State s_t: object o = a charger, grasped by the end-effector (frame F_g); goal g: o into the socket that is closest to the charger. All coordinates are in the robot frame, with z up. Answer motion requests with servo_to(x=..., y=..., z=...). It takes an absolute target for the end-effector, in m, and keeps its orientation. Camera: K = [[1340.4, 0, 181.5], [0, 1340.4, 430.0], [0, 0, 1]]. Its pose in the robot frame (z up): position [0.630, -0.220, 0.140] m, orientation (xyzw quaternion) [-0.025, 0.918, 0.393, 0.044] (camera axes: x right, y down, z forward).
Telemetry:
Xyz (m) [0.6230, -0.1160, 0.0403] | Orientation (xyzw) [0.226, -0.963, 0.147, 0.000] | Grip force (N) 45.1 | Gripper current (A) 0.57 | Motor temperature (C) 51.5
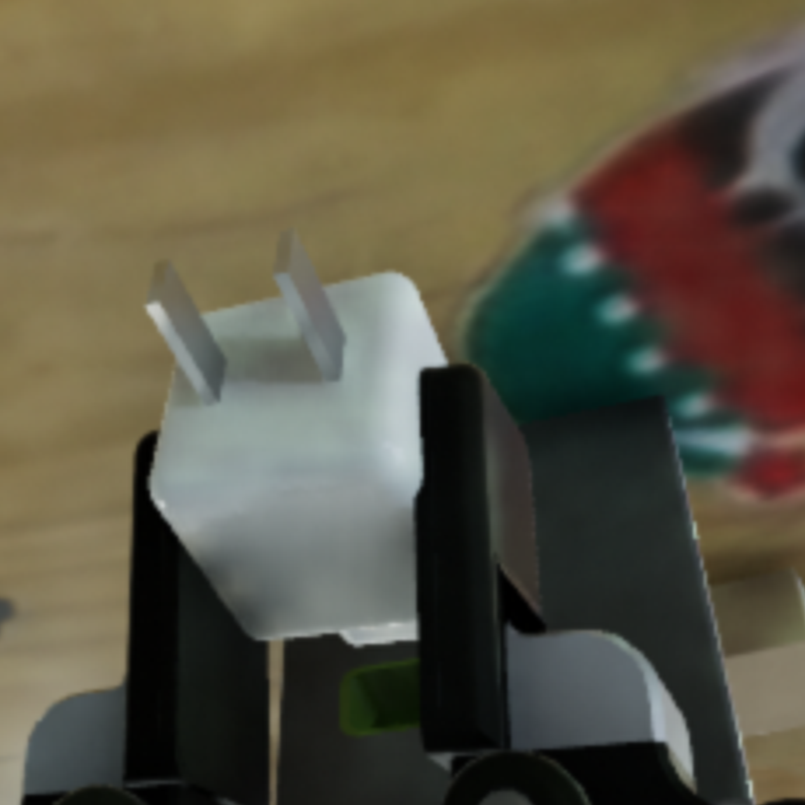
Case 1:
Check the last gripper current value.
0.57 A
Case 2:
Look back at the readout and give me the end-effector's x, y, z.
[0.6230, -0.1160, 0.0403]
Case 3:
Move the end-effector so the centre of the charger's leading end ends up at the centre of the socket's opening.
servo_to(x=0.6206, y=-0.0984, z=0.0393)
